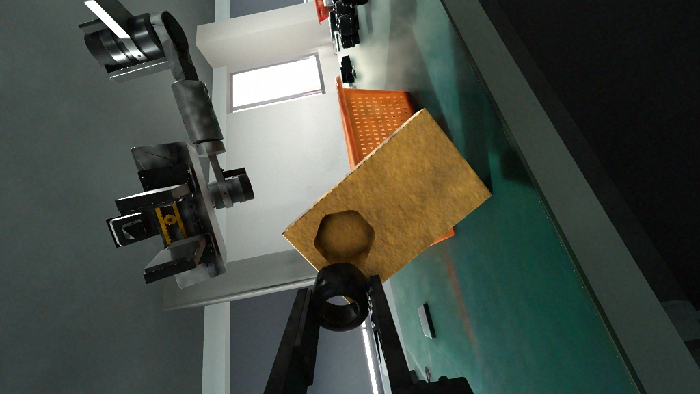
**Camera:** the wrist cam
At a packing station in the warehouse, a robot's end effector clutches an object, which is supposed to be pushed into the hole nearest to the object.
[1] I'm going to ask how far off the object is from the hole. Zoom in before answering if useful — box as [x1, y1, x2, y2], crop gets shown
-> [170, 154, 410, 394]
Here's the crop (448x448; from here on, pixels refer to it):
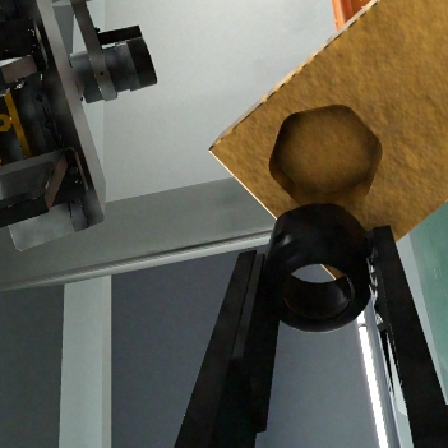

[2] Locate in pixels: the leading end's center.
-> (318, 245)

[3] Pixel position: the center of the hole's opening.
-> (325, 158)

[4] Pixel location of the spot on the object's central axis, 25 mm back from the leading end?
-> (317, 291)

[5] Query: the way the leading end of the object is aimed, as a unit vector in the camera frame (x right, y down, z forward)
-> [-0.02, -0.27, 0.96]

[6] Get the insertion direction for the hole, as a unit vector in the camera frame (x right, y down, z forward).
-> [-0.02, -0.18, 0.98]

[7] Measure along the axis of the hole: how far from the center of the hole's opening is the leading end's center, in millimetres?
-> 11 mm

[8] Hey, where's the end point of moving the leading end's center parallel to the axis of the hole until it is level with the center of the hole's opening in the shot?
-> (318, 232)

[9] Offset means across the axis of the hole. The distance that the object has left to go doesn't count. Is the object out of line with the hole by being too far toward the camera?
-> No

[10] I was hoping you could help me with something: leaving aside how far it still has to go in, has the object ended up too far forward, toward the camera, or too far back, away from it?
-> back

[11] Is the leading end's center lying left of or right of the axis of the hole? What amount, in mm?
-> left, 2 mm

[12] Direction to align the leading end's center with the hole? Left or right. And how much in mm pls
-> right, 2 mm

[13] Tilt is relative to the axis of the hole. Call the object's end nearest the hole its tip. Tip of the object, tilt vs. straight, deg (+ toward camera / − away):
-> 5.2°

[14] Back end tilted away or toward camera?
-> away
